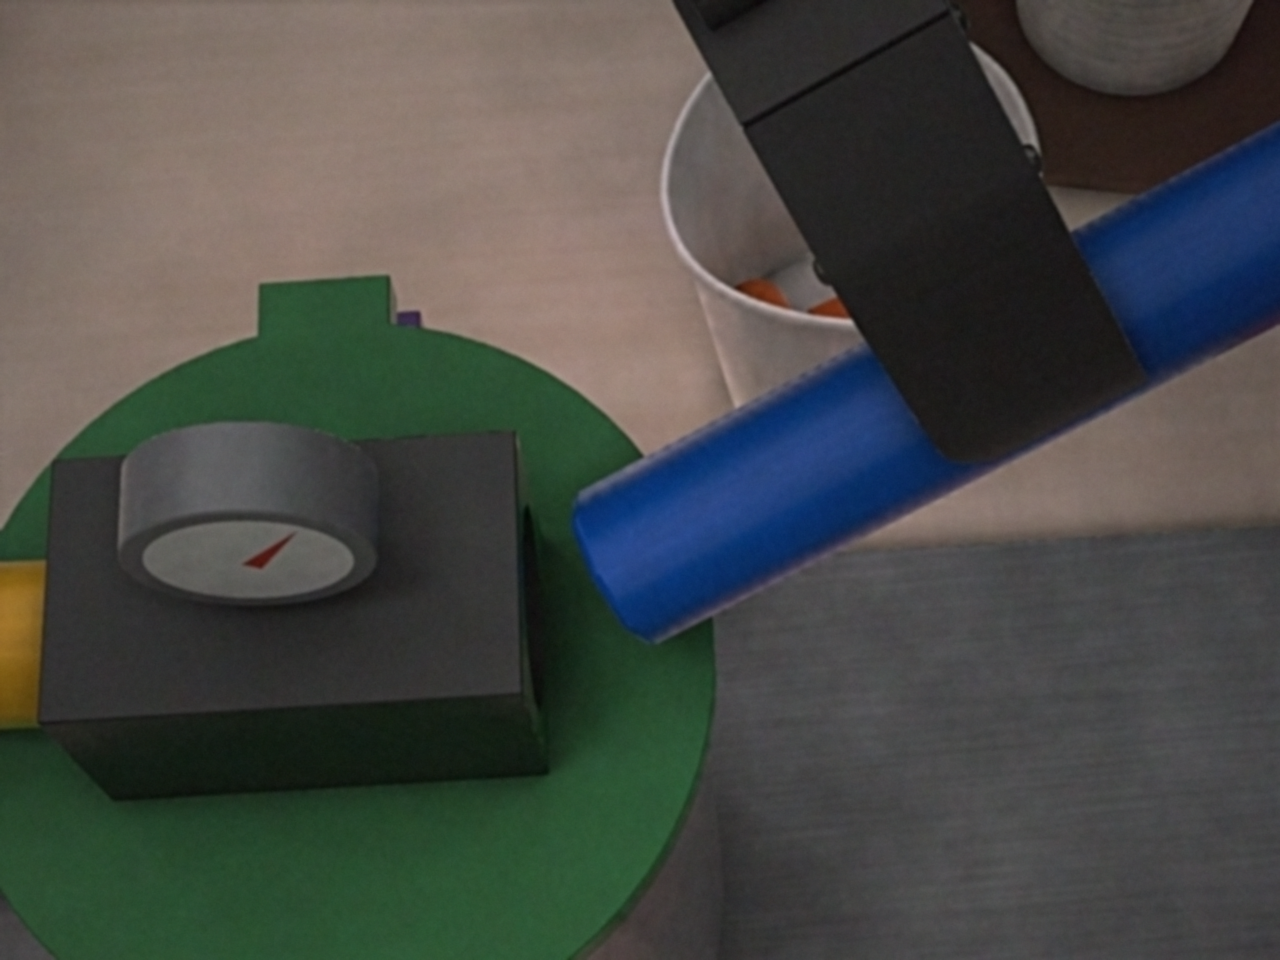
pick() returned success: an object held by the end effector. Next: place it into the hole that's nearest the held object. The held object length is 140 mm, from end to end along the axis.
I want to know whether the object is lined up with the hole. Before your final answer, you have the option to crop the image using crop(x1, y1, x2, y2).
crop(480, 280, 1120, 920)
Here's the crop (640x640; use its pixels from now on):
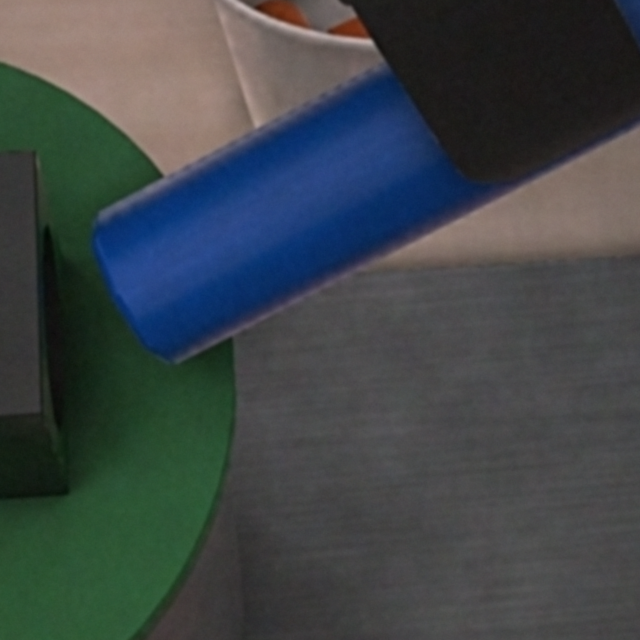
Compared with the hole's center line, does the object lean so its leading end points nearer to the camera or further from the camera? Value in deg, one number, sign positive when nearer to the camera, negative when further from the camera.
-10
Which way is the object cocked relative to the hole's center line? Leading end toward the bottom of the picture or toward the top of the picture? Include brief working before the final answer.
Leading end at (128, 292)
30 mm back along its center line: (317, 194)
If it were straight, that would be at (342, 278)
The difference has a component of 85.1 px toward the top of the picture
At about 7.23 px/mm, that's 85.1 / 7.23 = 11.8 mm
Its rear end leans asin(11.8 / 30) = 23° that way, so its leading end points toward the bottom of the picture
So: down
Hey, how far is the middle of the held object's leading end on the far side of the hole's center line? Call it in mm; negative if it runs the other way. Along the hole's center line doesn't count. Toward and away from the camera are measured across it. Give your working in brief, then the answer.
Leading end at (128, 292), hole at (52, 328)
Gap along the axis ≈ 11.0 mm
Pushed straight in, it lands at (49, 297)
Its miss has a component of 0.8 px nearer to the camera
Scale that way ≈ 0.65 px/mm
Offset = 0.8 / 0.65 = 1.2 mm
So: -1.2
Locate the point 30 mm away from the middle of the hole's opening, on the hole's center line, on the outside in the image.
(265, 314)
